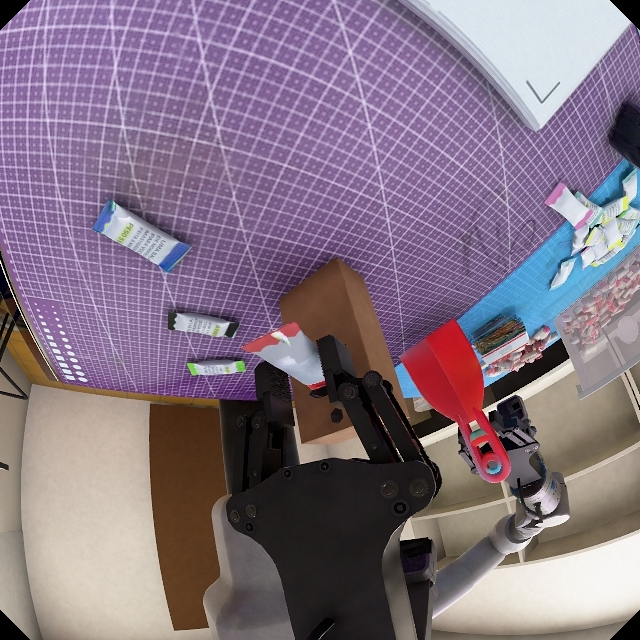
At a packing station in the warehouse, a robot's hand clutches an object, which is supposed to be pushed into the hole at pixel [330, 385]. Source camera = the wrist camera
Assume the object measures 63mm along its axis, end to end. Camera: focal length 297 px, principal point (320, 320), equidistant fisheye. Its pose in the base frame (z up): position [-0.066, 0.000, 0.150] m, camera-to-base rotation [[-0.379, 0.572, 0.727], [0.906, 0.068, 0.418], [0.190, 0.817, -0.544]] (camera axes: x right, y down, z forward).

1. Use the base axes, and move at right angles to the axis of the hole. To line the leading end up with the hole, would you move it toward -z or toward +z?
-z
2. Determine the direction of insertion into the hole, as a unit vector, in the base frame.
[0.45, 0.89, 0.00]
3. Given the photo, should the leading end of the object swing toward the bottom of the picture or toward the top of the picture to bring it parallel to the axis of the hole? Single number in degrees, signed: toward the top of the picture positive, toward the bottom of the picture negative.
10
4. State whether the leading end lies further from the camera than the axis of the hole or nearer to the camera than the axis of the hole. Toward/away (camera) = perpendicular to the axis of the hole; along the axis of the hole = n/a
nearer
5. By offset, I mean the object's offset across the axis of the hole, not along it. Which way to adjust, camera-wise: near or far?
Far.
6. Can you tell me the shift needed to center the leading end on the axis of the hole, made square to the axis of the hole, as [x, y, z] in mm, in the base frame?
[6.5, -3.3, -2.2]
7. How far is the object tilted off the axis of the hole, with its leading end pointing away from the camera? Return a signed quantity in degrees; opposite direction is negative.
8
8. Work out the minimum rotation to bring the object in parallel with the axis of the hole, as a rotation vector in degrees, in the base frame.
[-4, 2, 13]
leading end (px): (332, 382)
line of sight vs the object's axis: 32°
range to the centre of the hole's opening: 18.1 cm
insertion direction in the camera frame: [0.64, 0.32, 0.70]
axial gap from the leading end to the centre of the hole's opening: 7.5 mm
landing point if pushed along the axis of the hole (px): (340, 384)
